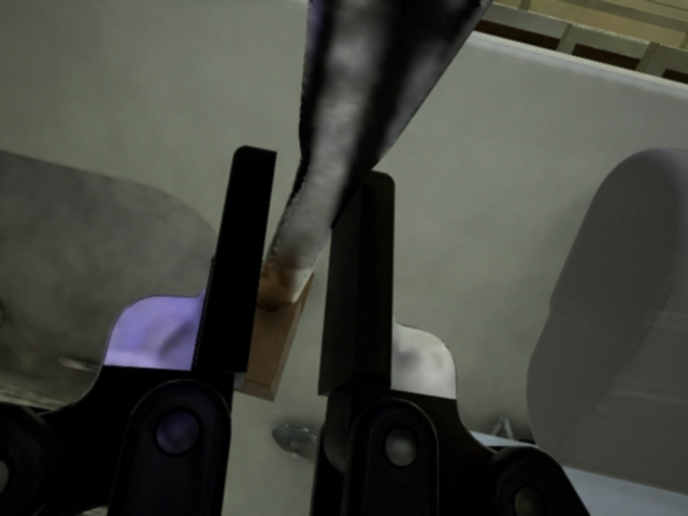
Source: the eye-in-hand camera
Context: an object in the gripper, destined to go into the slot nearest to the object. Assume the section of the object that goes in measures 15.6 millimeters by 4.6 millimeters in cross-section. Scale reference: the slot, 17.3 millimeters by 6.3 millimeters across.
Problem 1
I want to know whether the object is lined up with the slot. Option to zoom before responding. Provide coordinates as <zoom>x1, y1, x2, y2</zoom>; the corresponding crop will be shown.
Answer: <zoom>200, 220, 340, 360</zoom>
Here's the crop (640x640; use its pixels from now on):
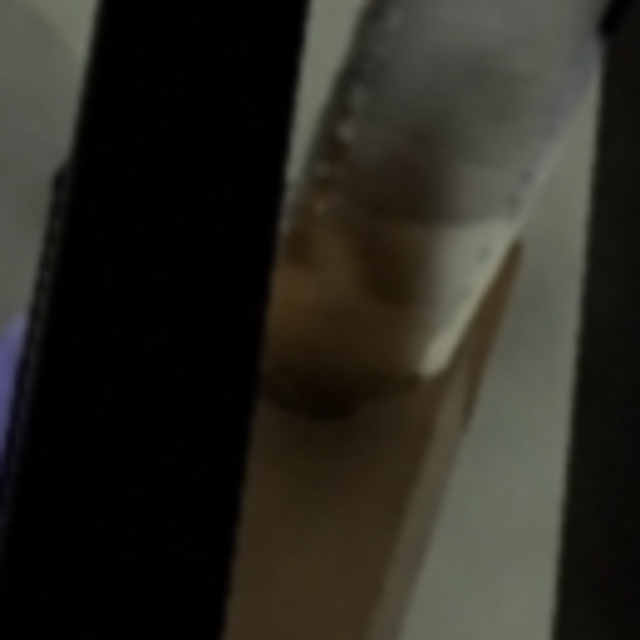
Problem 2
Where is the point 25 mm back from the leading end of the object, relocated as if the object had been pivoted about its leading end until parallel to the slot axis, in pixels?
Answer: (313, 266)
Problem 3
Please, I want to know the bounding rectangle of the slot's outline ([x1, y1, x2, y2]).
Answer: [168, 318, 366, 418]
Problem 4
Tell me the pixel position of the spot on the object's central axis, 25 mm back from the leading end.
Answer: (355, 313)
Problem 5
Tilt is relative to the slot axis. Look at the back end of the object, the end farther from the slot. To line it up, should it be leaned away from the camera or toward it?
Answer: Away
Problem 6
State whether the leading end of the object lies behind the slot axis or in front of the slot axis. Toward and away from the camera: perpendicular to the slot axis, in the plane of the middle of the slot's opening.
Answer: In front
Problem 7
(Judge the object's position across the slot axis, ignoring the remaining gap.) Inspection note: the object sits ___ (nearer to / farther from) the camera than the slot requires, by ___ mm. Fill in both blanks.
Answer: Nearer to, 2.6 mm
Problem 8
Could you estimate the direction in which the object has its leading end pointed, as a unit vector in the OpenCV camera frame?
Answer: [-0.25, 0.31, 0.92]
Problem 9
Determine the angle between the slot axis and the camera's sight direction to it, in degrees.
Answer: 21
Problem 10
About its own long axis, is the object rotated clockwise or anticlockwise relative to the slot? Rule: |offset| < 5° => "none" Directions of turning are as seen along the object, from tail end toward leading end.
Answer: Anticlockwise
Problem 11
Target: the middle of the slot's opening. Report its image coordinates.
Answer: (267, 368)
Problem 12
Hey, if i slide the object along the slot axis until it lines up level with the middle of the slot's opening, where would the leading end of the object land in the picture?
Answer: (325, 387)
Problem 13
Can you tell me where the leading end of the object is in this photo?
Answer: (324, 383)
